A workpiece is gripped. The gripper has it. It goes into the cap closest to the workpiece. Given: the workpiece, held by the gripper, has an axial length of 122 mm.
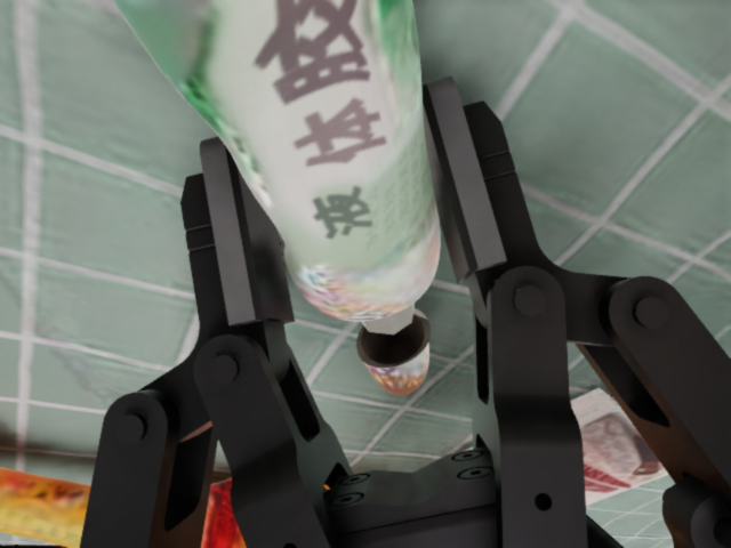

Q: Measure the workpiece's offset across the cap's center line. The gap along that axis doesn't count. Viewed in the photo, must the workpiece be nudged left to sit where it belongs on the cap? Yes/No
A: Yes

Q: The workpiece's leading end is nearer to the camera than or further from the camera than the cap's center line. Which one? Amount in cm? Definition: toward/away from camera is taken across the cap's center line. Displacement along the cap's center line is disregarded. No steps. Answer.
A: Further, 0.2 cm

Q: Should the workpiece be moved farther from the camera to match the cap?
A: No

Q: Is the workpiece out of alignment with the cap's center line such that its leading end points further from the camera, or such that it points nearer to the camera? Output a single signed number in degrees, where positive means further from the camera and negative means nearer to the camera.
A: 9

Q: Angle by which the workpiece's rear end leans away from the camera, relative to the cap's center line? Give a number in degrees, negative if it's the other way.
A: -9
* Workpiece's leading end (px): [387, 306]
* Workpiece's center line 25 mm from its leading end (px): [368, 254]
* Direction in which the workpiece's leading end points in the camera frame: [0.22, 0.55, 0.81]
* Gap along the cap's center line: 1.1 cm
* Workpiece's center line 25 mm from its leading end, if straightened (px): [363, 243]
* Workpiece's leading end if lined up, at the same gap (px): [383, 314]
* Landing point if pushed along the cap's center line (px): [395, 328]
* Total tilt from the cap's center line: 9 degrees
